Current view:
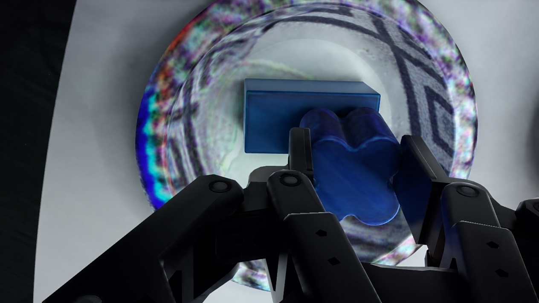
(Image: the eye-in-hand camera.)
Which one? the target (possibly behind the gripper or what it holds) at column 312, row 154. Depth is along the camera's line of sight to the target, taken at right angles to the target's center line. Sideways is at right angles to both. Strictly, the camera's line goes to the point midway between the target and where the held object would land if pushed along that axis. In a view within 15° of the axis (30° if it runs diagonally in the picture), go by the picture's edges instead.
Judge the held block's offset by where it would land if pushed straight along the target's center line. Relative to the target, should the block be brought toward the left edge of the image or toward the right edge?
It should be brought toward the left edge.

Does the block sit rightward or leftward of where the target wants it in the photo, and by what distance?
Rightward, 12.3 mm

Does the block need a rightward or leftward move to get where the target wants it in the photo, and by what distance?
Leftward, 12.3 mm

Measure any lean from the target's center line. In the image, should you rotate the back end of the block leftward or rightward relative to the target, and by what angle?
Rightward, 6°

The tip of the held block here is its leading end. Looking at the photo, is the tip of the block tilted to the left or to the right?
To the right.

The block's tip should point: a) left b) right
a

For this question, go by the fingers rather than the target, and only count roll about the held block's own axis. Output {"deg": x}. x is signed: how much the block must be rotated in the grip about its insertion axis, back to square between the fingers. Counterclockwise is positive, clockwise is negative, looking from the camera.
{"deg": -6}
